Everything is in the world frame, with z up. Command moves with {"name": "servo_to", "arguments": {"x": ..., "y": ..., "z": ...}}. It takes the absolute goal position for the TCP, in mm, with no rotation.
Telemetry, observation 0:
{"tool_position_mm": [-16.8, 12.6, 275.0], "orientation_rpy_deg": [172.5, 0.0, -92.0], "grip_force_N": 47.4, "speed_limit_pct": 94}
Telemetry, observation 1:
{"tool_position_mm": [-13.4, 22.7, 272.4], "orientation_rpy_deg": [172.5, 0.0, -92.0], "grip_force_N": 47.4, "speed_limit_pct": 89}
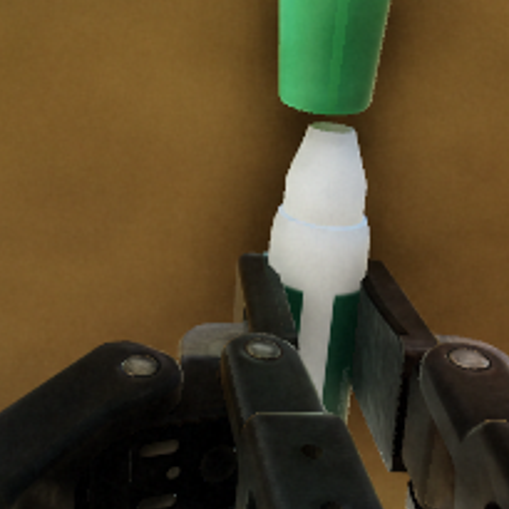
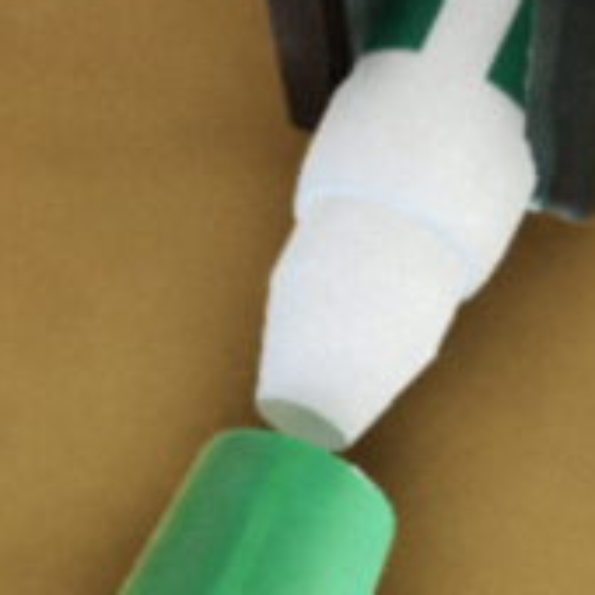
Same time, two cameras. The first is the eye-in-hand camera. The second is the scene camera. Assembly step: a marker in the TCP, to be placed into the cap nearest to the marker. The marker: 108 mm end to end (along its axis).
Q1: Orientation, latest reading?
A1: [172.5, 0.0, -92.0]
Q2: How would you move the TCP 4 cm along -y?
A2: {"name": "servo_to", "arguments": {"x": -13.4, "y": -17.3, "z": 272.4}}
